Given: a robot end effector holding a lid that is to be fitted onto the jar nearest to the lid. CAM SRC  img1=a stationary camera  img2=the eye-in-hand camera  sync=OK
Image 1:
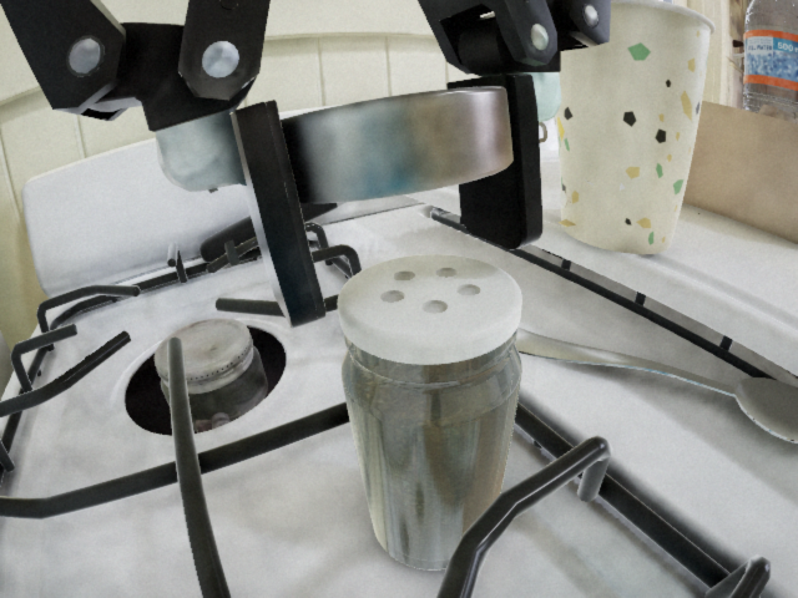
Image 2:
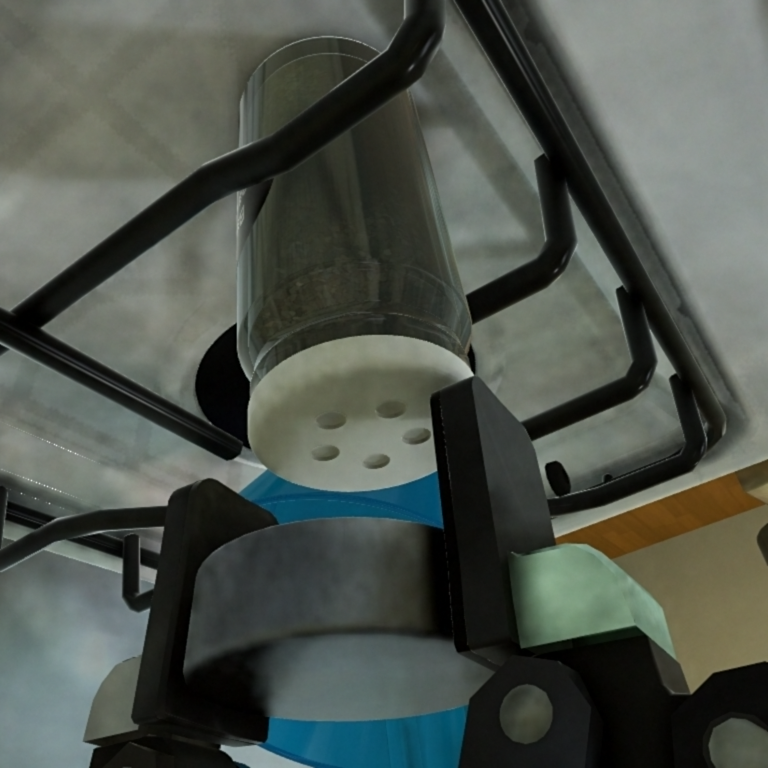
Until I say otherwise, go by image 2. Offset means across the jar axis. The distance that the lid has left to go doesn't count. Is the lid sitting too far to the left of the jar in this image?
Yes
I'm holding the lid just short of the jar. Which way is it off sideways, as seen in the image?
Left.
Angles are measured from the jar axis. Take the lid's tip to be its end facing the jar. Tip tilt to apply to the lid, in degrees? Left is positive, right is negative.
+5°
